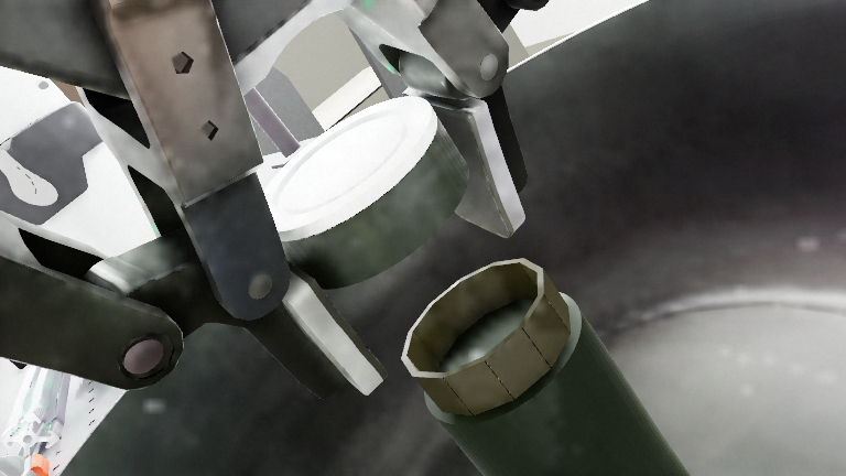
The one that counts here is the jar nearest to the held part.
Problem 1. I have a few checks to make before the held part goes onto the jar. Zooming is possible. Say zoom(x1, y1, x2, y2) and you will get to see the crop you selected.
zoom(230, 116, 590, 476)
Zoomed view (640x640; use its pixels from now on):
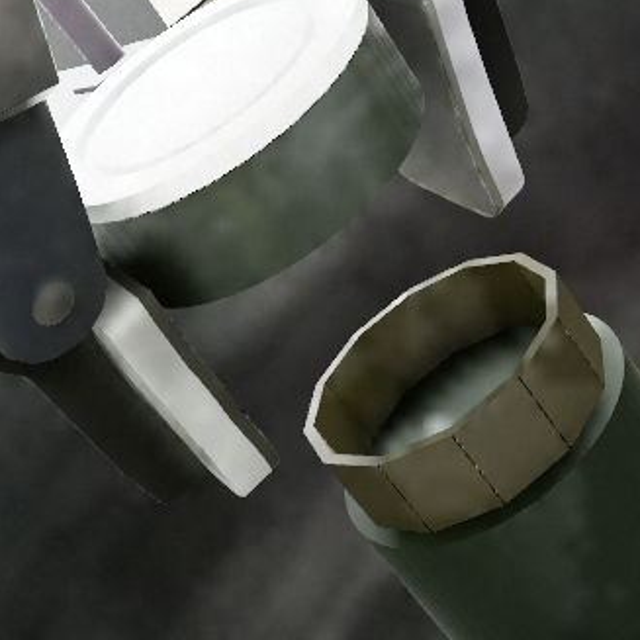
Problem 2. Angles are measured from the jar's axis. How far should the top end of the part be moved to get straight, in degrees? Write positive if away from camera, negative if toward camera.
+8°
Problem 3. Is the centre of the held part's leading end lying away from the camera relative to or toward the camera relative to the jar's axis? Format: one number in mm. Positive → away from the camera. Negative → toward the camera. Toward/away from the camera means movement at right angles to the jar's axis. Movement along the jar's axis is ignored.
1
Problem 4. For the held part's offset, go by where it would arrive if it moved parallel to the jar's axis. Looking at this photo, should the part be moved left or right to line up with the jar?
It should be moved right.
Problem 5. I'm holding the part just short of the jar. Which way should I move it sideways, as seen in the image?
Right.
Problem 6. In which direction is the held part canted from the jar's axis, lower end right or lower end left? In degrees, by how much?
1° left
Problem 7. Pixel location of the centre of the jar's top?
(426, 352)
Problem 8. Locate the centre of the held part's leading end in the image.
(269, 179)
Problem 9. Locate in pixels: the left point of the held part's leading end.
(126, 285)
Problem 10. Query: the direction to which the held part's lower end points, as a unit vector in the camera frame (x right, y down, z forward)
[0.52, 0.72, 0.47]
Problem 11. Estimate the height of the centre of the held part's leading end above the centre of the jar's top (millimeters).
29
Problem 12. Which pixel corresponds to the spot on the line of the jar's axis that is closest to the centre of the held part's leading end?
(286, 169)
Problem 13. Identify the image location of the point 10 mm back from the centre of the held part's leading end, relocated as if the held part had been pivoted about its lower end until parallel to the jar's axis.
(215, 110)
